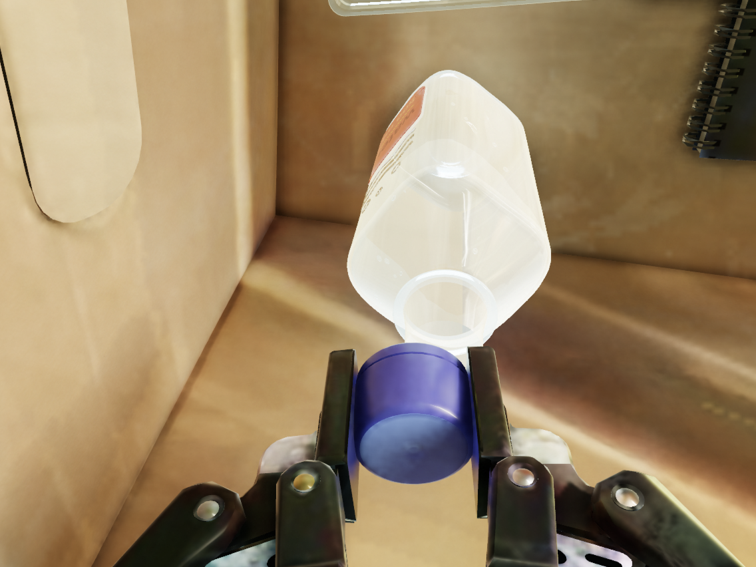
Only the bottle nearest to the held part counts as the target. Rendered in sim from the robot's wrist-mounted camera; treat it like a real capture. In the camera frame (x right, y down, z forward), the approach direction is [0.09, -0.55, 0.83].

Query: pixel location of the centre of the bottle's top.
(443, 352)
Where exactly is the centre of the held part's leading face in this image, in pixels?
(412, 382)
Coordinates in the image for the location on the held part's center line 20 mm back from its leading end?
(413, 444)
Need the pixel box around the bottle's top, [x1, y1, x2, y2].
[404, 321, 482, 381]
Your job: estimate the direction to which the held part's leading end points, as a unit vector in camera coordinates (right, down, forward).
[0.01, -0.60, 0.80]
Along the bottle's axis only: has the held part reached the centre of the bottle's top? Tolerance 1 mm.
no
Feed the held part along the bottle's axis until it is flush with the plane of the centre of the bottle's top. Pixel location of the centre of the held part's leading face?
(417, 329)
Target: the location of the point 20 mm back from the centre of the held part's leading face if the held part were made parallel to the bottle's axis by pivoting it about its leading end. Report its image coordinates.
(407, 440)
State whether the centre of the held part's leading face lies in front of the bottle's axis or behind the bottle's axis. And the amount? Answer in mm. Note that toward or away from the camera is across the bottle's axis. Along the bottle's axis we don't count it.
in front, 7.6 mm
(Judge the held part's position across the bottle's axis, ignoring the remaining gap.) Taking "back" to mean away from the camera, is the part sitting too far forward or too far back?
too far forward
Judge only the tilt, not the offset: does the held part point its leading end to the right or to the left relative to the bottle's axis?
left
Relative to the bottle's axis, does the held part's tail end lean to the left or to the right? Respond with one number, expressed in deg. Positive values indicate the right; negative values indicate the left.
+5
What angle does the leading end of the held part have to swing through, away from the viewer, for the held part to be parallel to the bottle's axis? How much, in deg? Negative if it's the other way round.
+3
